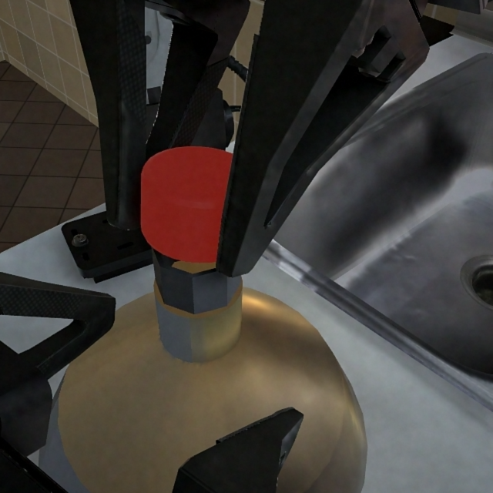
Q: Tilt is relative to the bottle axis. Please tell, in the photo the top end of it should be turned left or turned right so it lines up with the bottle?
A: left
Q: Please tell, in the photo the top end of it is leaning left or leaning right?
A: right
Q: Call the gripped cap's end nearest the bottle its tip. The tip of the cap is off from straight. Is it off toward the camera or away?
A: toward
